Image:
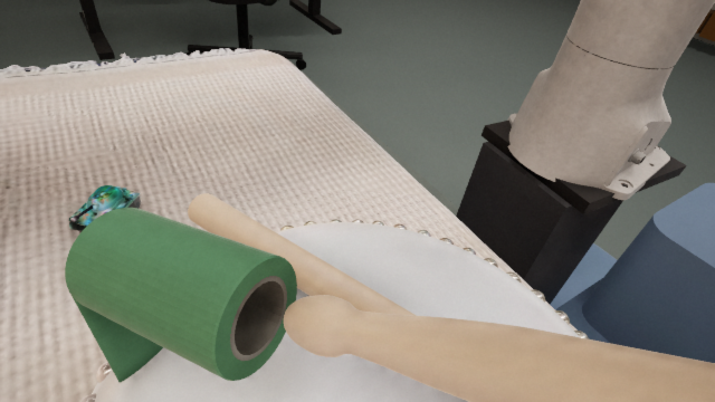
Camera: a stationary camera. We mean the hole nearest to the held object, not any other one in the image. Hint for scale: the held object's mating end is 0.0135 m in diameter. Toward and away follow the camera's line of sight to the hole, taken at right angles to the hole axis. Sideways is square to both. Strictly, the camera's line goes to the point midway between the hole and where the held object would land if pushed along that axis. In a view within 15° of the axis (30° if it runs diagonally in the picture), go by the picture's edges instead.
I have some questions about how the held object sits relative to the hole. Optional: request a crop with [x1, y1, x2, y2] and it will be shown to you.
[210, 102, 510, 402]
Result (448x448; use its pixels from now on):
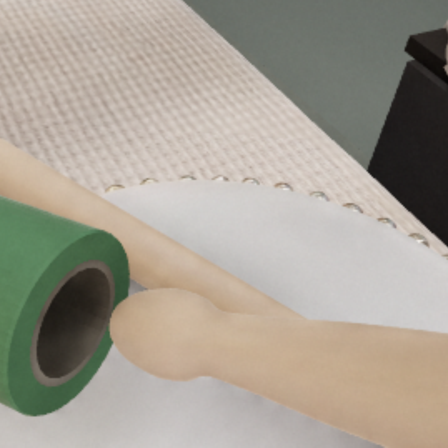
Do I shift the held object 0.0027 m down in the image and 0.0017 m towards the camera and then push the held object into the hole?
Not yet. Tilt the held object's rear end 7° down in the image and 10° away from the camera, pivoting on its leading end. Then make that move, and push it straight in.
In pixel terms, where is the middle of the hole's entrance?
[76, 322]
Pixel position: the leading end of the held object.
[118, 320]
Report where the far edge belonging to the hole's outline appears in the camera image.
[101, 332]
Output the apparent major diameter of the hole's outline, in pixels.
119 px
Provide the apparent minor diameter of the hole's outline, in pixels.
59 px
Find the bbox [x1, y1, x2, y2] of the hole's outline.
[36, 267, 110, 378]
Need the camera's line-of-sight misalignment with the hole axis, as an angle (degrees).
59°
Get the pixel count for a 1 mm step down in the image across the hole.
6.5
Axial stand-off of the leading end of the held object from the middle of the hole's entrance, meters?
0.0060 m
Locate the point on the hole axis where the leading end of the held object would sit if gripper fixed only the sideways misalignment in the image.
[106, 335]
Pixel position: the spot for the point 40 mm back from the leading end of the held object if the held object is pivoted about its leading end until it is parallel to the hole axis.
[359, 418]
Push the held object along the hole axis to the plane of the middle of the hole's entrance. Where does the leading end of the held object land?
[88, 308]
